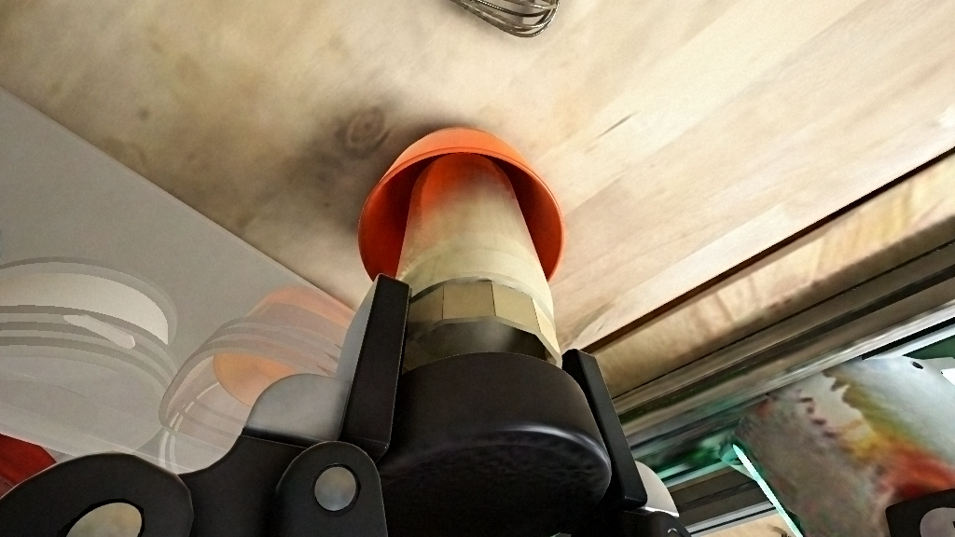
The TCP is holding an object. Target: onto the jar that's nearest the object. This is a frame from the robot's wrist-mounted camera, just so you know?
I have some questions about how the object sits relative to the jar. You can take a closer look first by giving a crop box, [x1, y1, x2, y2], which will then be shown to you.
[360, 227, 670, 537]
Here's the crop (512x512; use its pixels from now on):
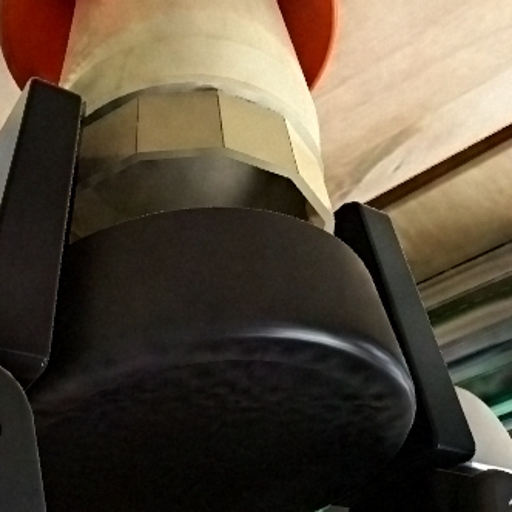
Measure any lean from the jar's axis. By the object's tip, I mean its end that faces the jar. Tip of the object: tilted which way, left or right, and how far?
3° to the left
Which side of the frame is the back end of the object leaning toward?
Right
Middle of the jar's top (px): (189, 255)
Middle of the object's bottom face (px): (190, 333)
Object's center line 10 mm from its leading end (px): (198, 412)
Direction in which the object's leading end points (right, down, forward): [-0.10, -0.57, 0.82]
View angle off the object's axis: 58°
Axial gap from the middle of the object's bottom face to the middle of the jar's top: 12.0 mm
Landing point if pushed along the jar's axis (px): (187, 258)
